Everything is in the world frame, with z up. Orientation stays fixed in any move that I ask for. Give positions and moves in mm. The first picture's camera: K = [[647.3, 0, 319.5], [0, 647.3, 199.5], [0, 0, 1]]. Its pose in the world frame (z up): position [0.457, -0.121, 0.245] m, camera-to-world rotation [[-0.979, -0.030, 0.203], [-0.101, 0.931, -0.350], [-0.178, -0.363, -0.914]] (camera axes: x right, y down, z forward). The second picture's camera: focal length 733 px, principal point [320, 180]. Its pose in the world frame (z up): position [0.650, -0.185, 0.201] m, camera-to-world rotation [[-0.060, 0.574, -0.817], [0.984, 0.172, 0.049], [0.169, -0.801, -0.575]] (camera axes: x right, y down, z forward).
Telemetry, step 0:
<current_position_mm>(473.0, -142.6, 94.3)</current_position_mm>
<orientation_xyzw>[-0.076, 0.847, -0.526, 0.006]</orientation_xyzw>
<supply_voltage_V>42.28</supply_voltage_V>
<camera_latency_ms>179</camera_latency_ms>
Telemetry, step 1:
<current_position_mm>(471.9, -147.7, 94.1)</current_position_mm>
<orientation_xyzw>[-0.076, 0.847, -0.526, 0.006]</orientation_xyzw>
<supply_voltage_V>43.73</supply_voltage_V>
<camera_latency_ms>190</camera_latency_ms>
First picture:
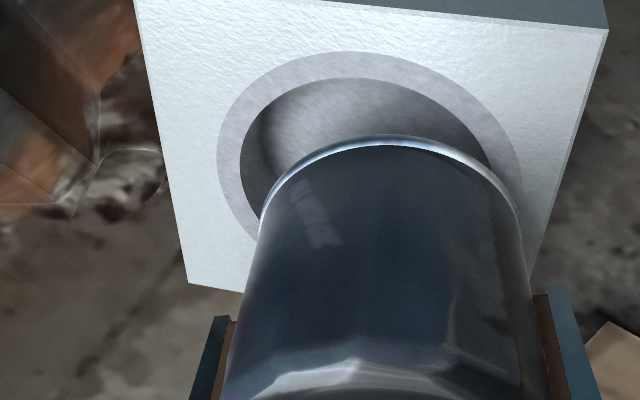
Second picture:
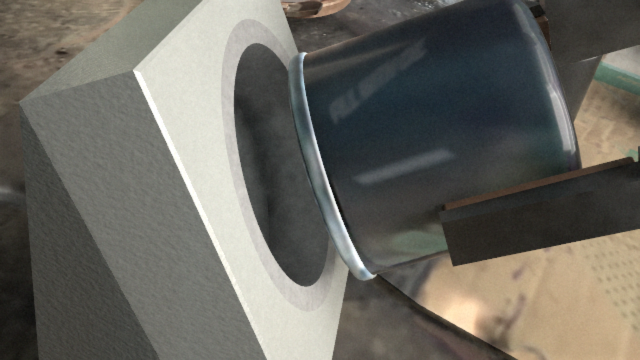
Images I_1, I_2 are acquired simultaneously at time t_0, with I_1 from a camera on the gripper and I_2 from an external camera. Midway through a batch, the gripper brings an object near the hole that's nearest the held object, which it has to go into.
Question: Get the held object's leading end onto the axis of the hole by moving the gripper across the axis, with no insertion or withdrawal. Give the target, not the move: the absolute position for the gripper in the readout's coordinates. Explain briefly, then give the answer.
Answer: Now at (471.9, -147.7, 94.1)
Move by (7.5, -4.8, 7.9)
x: 471.9 + 7.5 = 479.4
y: -147.7 - 4.8 = -152.5
z: 94.1 + 7.9 = 102.0
=> (479.4, -152.5, 102.0)
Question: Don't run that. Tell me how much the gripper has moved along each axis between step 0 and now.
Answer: (-1.1, -5.1, -0.2)
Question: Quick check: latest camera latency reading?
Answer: 190 ms
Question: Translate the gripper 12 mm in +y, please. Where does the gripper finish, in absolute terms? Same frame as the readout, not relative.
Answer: (471.9, -135.7, 94.1)
